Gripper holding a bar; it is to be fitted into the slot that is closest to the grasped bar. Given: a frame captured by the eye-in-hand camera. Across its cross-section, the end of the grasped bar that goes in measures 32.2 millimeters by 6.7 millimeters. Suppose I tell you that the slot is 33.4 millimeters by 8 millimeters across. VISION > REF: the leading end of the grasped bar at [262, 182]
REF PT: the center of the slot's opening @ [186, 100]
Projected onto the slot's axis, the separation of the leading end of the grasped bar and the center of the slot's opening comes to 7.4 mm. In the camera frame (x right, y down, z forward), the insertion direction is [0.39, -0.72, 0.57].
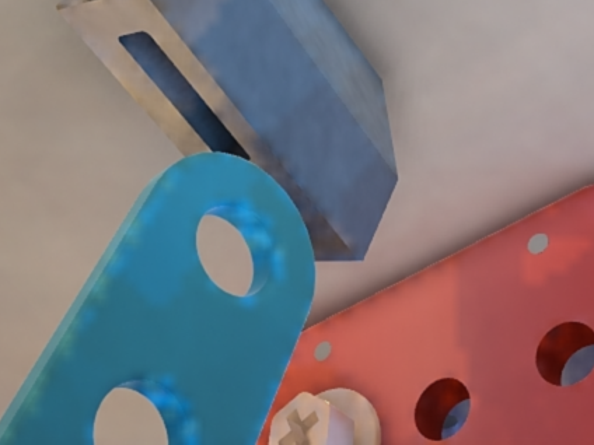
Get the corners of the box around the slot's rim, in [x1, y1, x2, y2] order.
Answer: [115, 30, 253, 163]
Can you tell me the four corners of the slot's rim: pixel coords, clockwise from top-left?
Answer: [115, 37], [146, 30], [253, 160], [222, 163]
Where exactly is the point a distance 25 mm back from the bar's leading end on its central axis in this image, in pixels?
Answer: [207, 290]
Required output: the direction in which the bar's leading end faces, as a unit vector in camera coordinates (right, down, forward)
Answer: [0.33, -0.64, 0.69]
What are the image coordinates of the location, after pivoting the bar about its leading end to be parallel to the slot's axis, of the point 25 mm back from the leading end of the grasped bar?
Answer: [199, 300]
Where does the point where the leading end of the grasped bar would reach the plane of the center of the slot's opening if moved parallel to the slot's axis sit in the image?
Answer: [279, 150]
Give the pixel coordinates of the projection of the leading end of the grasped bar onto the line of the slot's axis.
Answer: [167, 131]
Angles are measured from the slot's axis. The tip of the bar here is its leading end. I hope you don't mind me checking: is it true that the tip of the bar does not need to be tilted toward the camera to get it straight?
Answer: No
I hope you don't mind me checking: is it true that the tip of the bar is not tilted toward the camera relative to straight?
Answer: Yes
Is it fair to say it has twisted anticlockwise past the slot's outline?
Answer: Yes
